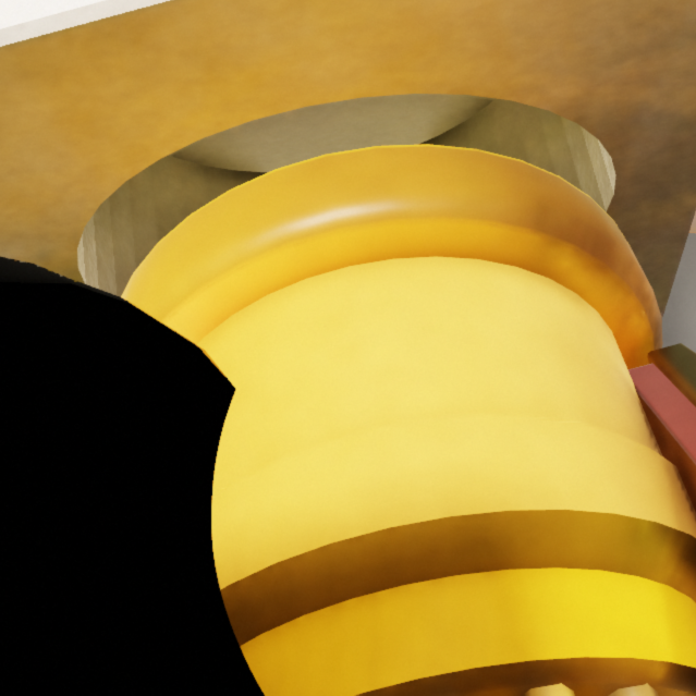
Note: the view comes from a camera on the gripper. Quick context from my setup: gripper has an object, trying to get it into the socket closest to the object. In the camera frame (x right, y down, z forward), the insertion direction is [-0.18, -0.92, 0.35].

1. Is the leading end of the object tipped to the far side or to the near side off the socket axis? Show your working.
If it were straight, the object would be seen about 72° from end-on
It's seen about 50° from end-on
Its back end leans 72 - 50 = 22° to the near side, so its leading end points to the far side
So: far side
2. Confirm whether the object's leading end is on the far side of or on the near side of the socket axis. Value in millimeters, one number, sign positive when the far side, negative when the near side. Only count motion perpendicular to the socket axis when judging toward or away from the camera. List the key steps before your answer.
Leading end at (381, 344), socket at (355, 247)
Gap along the axis ≈ 11.5 mm
Pushed straight in, it lands at (363, 249)
Its miss has a component of 3.1 px to the far side
Scale that way ≈ 3.66 px/mm
Offset = 3.1 / 3.66 = 0.8 mm
So: 0.8
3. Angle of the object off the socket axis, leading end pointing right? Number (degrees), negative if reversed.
0
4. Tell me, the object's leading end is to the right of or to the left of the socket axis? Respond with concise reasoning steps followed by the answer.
Leading end at (381, 344), socket at (355, 247)
Gap along the axis ≈ 11.5 mm
Pushed straight in, it lands at (363, 249)
Its miss has a component of 7.7 px right
Scale that way ≈ 8.91 px/mm
Offset = 7.7 / 8.91 = 0.9 mm
So: right
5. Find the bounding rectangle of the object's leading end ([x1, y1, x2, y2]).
[117, 135, 630, 485]
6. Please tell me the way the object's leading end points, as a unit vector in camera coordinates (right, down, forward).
[-0.16, -0.72, 0.67]
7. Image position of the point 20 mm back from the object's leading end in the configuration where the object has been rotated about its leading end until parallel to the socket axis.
(415, 529)
